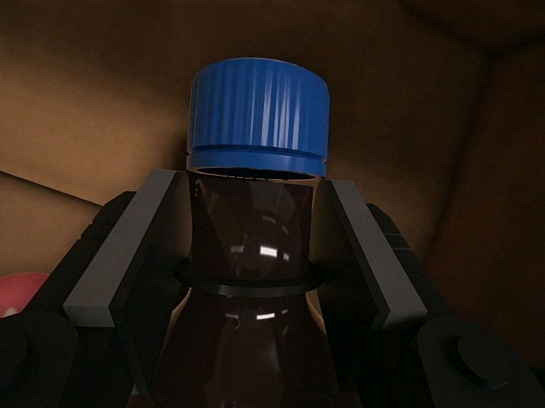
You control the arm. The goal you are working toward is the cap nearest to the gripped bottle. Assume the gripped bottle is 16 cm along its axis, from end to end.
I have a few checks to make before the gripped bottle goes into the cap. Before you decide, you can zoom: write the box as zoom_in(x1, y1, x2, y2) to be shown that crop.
zoom_in(150, 68, 490, 408)
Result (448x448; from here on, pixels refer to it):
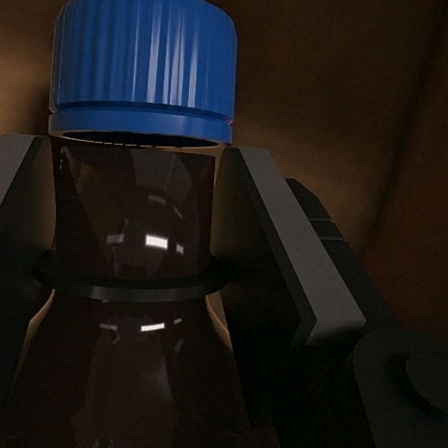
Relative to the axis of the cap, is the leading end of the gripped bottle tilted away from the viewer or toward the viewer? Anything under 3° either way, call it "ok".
ok
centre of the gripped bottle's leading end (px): [139, 152]
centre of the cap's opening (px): [140, 140]
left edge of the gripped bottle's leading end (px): [62, 147]
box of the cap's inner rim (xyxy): [63, 131, 218, 147]
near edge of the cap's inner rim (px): [141, 133]
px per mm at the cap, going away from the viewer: 0.5
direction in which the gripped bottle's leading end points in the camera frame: [0.06, -1.00, -0.02]
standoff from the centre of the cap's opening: 2.1 mm
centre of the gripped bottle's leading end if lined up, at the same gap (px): [140, 152]
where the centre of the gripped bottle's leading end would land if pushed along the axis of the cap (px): [140, 140]
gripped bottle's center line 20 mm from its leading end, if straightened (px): [132, 271]
